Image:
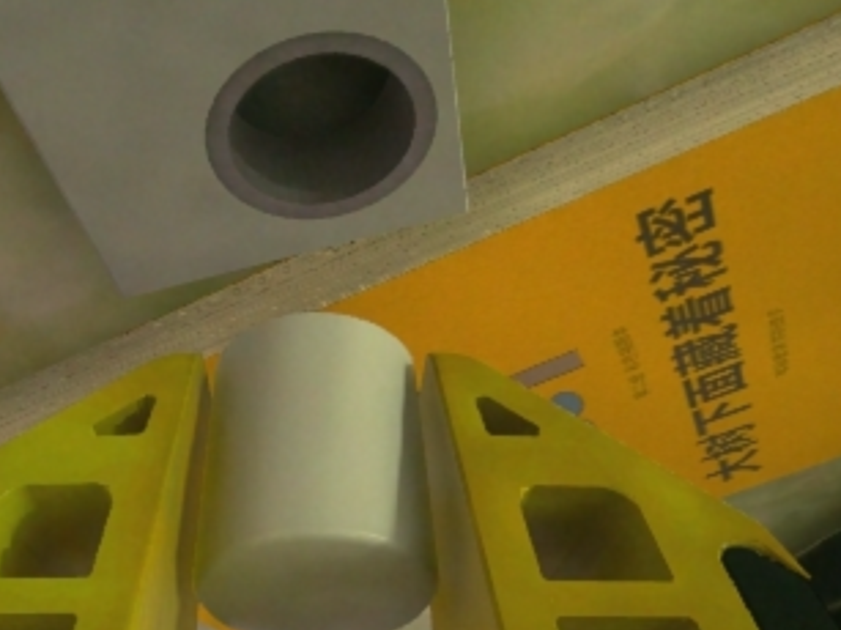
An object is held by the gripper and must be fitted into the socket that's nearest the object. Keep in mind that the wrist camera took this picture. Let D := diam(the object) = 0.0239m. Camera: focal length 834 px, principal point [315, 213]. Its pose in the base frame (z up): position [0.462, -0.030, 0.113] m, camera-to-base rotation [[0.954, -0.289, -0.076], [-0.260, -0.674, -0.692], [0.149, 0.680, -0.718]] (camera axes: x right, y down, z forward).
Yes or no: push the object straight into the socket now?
No. Tilt the object's tail end 8° right and 4° away from the camera, pivoting on its leading end. Shift the object 7.5 mm right and 12.7 mm towards the camera. Then push it straight in.
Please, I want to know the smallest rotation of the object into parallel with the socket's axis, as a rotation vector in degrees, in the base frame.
[4, 8, 0]
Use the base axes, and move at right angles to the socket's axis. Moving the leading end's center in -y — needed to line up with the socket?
no
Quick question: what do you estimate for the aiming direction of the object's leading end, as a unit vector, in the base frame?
[0.13, -0.08, -0.99]
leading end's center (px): [315, 380]
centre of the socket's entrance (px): [322, 134]
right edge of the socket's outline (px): [415, 114]
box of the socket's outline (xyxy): [227, 52, 415, 204]
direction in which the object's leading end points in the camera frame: [0.00, -0.66, 0.75]
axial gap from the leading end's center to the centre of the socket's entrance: 29.6 mm
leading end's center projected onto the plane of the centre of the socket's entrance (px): [284, 212]
